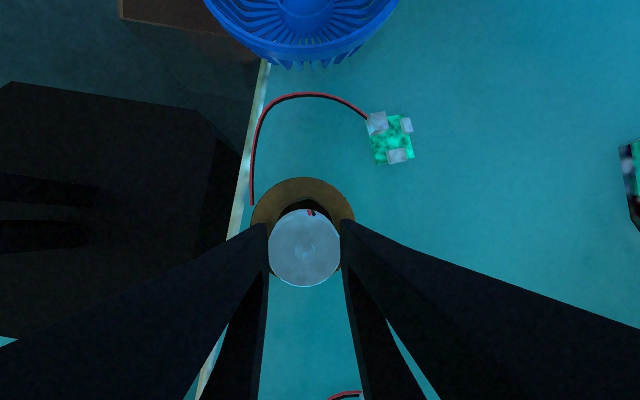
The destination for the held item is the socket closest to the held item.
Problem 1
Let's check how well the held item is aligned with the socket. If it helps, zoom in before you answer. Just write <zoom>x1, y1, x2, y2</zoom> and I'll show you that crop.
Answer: <zoom>220, 150, 390, 320</zoom>
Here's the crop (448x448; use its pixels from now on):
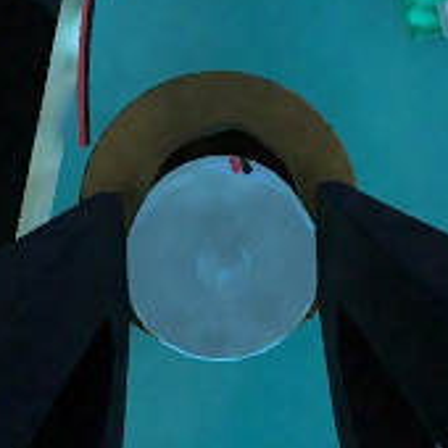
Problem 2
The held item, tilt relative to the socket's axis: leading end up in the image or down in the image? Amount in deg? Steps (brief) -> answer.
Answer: Leading end at (221, 242)
20 mm back along its center line: (225, 289)
If it were straight, that would be at (209, 256)
The difference has a component of 33.8 px down in the image
At about 9.44 px/mm, that's 33.8 / 9.44 = 3.6 mm
Its rear end leans asin(3.6 / 20) = 10° that way, so its leading end points up in the image
So: up, 10 degrees
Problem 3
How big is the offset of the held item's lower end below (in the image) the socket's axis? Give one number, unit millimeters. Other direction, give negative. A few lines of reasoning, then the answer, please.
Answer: Leading end at (221, 242), socket at (218, 209)
Gap along the axis ≈ 3.4 mm
Pushed straight in, it lands at (223, 240)
Its miss has a component of 31.3 px down in the image
Scale that way ≈ 7.11 px/mm
Offset = 31.3 / 7.11 = 4.4 mm
So: 4.4
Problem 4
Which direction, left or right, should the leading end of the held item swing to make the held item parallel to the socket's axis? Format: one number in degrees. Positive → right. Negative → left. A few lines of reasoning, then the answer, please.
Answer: Leading end at (221, 242)
20 mm back along its center line: (225, 289)
If it were straight, that would be at (209, 256)
The difference has a component of 15.7 px right
At about 9.3 px/mm, that's 15.7 / 9.3 = 1.7 mm
Its rear end leans asin(1.7 / 20) = 5° that way, so its leading end points left
So: 5
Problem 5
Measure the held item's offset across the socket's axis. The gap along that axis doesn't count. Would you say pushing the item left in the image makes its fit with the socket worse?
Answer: No
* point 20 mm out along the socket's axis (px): (206, 213)
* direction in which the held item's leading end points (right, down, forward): [-0.08, -0.09, 0.99]
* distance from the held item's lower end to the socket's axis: 4.5 mm
